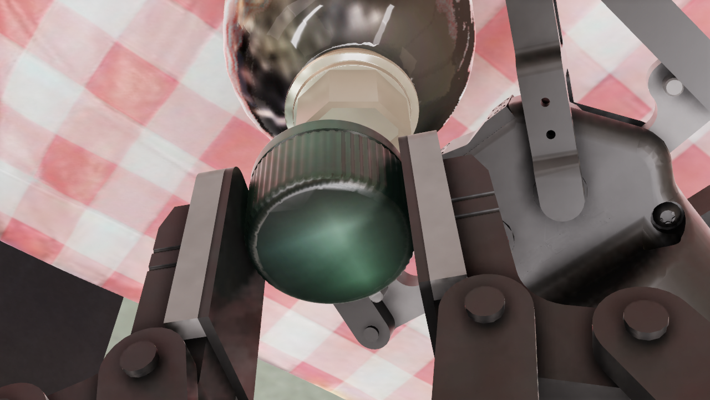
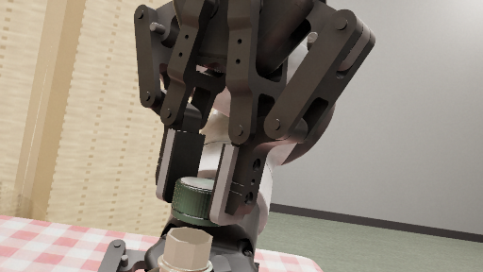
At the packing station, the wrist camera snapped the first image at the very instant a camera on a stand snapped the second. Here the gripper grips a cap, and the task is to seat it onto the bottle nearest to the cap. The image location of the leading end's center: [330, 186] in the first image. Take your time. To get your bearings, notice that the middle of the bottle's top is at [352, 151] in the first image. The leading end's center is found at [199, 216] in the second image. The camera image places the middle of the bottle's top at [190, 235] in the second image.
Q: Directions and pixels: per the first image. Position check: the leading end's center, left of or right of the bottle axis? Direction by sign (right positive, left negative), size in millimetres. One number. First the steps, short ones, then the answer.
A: Leading end at [330, 186], bottle at [352, 151]
Gap along the axis ≈ 11.6 mm
Pushed straight on, it lands at [330, 152]
Its miss has a component of 22.1 px left
Scale that way ≈ 5.02 px/mm
Offset = 22.1 / 5.02 = 4.4 mm
Answer: -4.4
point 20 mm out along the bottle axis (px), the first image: [354, 212]
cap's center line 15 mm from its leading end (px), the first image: [330, 238]
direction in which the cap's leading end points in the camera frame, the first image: [-0.02, -0.61, 0.79]
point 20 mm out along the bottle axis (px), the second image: [196, 198]
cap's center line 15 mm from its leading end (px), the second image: [204, 188]
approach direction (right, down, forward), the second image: [-0.18, 0.98, 0.10]
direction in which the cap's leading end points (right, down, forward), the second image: [-0.19, 0.98, 0.07]
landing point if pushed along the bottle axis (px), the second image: [195, 238]
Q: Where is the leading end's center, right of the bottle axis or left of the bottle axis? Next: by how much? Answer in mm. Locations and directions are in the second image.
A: right, 2.9 mm
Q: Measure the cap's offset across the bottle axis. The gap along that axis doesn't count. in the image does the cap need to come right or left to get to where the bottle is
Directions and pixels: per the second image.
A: left
